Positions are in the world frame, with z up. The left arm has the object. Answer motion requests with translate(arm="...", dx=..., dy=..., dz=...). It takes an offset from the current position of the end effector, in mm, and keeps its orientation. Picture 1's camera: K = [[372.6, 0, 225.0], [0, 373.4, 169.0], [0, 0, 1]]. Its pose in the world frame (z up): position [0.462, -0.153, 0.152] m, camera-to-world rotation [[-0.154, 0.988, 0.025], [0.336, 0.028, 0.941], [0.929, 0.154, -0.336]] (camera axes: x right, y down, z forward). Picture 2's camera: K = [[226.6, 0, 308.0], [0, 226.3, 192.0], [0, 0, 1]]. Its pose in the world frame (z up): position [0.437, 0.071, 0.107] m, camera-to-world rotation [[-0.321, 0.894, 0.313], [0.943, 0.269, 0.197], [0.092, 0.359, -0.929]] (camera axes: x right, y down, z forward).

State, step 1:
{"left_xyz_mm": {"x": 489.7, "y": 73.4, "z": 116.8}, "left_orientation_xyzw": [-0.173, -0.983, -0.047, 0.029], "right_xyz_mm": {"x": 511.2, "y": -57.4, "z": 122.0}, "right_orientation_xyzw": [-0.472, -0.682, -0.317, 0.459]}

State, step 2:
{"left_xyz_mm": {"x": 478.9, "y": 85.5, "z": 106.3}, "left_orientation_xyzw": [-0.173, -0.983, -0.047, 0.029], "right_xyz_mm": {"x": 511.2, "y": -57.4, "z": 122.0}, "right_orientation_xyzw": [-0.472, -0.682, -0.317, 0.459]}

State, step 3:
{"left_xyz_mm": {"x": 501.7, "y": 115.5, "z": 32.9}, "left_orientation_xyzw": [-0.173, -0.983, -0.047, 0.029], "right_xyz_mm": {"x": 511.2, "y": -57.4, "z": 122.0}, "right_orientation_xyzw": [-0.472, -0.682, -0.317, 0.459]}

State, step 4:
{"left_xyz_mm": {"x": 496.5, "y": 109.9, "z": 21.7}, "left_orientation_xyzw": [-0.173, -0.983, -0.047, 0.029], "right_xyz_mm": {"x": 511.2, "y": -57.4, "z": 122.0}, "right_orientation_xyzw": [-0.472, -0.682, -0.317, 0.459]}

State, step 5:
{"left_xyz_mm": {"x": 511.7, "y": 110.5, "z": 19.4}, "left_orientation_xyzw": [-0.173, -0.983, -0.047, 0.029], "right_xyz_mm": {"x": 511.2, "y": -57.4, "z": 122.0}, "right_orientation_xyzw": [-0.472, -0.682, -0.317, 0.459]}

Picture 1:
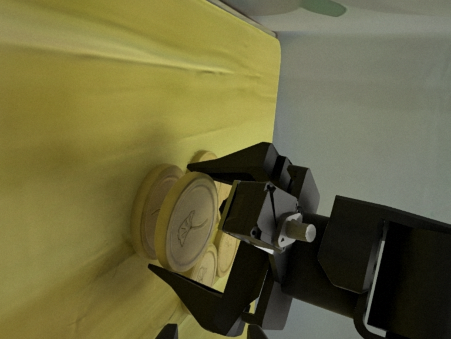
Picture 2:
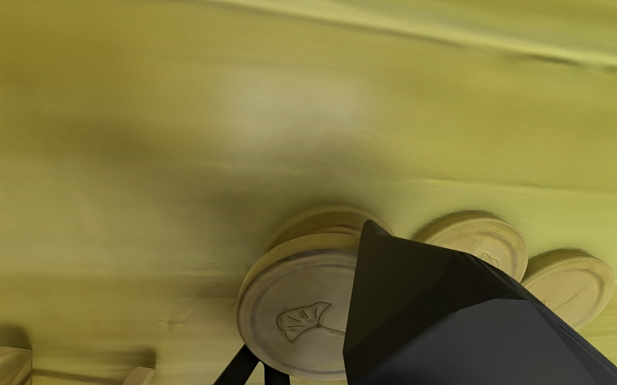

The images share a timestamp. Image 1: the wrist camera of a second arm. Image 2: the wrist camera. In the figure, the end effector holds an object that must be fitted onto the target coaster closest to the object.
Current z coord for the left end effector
19.4
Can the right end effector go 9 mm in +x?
translate(arm="right", dx=9.0, dy=0.0, dz=0.0)
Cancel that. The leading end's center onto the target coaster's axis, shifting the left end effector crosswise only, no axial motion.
translate(arm="left", dx=-2.3, dy=6.2, dz=0.0)
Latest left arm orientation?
[-0.173, -0.983, -0.047, 0.029]
